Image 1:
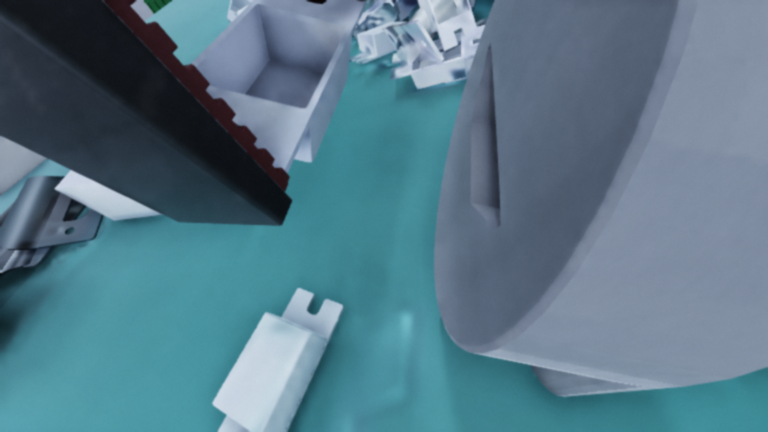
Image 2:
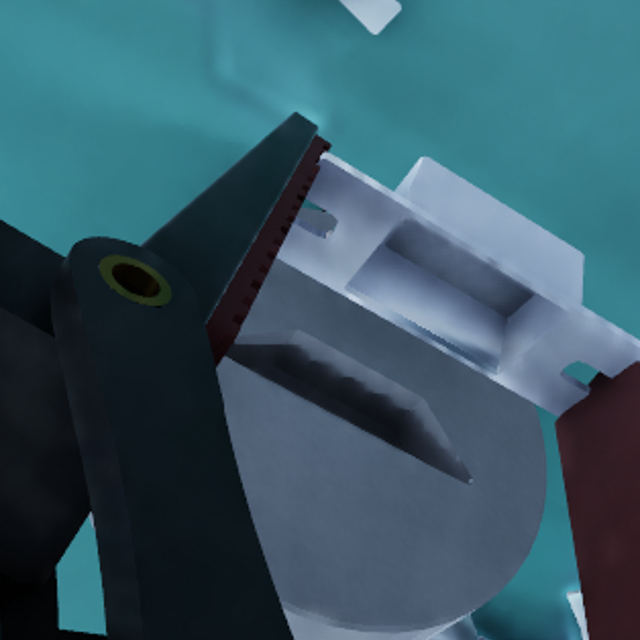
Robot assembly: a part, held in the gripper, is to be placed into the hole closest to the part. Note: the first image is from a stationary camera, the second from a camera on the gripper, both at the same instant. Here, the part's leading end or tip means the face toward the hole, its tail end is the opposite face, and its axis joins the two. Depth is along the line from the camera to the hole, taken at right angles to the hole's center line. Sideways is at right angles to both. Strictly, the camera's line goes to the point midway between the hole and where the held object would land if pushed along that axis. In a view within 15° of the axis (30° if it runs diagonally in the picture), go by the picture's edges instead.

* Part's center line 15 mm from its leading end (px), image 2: (470, 262)
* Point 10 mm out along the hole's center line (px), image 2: (376, 366)
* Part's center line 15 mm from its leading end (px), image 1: (273, 79)
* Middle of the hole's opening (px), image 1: (481, 135)
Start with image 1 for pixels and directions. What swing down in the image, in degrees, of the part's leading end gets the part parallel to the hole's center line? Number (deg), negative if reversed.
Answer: -1
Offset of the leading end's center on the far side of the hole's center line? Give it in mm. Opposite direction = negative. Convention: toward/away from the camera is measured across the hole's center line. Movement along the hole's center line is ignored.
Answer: -6.1
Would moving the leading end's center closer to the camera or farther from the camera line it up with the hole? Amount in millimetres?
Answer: 6.1 mm farther
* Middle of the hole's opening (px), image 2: (353, 391)
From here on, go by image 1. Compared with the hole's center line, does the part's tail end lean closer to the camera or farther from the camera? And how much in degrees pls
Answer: 1° closer
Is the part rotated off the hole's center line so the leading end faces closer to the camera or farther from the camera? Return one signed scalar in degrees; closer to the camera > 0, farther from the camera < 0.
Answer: -1
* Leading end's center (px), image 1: (337, 92)
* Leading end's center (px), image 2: (425, 310)
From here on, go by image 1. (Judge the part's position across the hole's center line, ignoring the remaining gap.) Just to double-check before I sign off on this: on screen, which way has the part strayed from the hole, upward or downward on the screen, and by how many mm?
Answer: Upward, 3.6 mm
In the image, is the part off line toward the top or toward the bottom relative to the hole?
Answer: Toward the top
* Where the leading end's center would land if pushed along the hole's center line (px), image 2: (334, 409)
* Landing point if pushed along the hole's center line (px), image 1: (492, 120)
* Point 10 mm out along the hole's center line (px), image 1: (442, 128)
